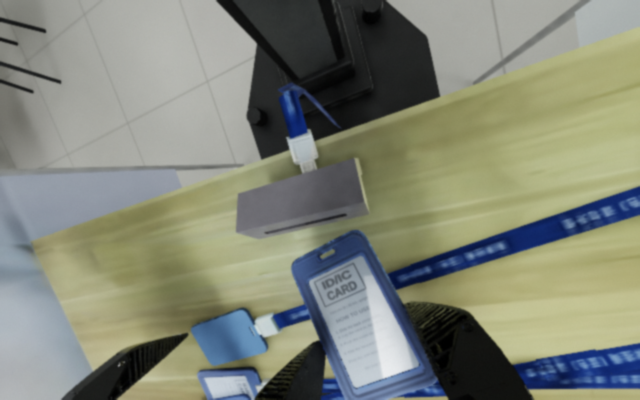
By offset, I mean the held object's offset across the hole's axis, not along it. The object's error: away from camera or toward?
Away from the camera.

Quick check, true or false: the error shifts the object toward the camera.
False

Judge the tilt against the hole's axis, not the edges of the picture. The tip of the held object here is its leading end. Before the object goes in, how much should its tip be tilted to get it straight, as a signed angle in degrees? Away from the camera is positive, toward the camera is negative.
+7.3°

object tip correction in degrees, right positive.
19.0

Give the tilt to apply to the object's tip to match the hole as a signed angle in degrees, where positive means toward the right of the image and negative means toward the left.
+19.0°

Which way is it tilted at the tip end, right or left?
left

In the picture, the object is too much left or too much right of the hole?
Too much right

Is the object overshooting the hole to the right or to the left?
right
